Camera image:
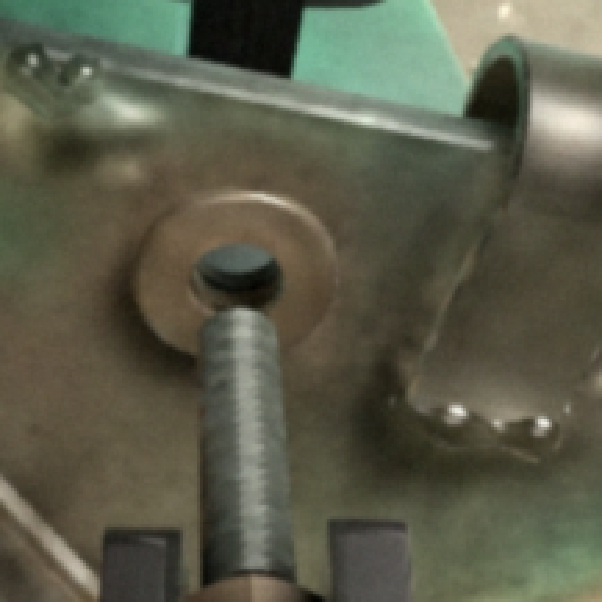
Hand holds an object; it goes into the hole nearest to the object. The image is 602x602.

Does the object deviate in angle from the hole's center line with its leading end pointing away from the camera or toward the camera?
Toward

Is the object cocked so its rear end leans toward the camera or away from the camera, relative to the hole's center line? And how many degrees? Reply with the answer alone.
Away, 5°

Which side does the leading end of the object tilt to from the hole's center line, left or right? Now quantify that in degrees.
Right, 1°

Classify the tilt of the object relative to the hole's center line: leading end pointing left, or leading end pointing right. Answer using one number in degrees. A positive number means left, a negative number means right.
-1

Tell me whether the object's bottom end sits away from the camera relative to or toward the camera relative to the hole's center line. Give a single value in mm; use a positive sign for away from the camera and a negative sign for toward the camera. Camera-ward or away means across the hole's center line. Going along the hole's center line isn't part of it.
2

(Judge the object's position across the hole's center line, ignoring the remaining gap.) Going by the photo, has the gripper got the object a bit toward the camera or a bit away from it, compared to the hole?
A bit away from the camera, 2 mm.
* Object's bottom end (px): (237, 334)
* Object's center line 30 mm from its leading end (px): (246, 540)
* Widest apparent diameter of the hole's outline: 96 px
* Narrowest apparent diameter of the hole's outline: 79 px
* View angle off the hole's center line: 34°
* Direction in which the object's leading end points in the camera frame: [-0.05, -0.68, 0.73]
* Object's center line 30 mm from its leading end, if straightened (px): (252, 521)
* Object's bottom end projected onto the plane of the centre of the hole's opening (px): (234, 296)
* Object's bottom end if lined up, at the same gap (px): (239, 321)
